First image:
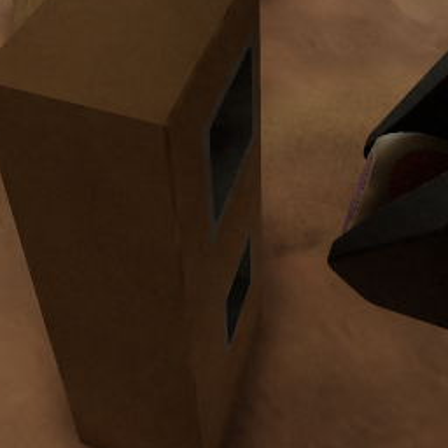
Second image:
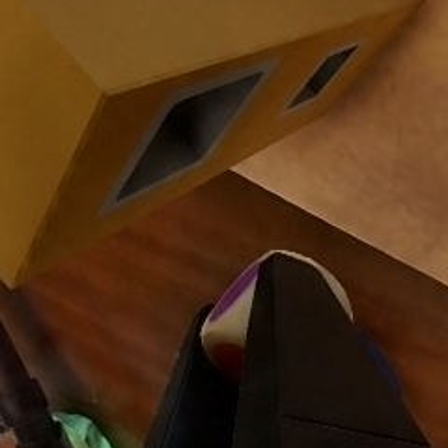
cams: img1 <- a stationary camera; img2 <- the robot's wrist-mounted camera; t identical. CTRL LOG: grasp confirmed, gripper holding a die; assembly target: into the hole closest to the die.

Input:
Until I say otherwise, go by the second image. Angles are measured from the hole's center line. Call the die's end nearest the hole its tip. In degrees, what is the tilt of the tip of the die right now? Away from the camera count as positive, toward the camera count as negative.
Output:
-10°
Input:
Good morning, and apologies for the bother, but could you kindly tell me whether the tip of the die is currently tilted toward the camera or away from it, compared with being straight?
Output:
Toward
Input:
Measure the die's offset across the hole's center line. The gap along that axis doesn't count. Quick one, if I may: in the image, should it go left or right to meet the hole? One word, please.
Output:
right
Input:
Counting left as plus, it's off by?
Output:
12.9 mm
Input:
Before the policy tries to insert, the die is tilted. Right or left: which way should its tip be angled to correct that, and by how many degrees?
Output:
Right, 6 degrees
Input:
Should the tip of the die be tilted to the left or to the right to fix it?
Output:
The tip should be tilted to the right.
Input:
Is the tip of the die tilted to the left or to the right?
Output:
The tip is tilted to the left.
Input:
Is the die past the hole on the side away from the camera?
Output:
Yes
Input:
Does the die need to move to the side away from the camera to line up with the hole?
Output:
No
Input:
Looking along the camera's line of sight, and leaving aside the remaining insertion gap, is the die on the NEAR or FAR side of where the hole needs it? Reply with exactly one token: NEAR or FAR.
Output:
FAR
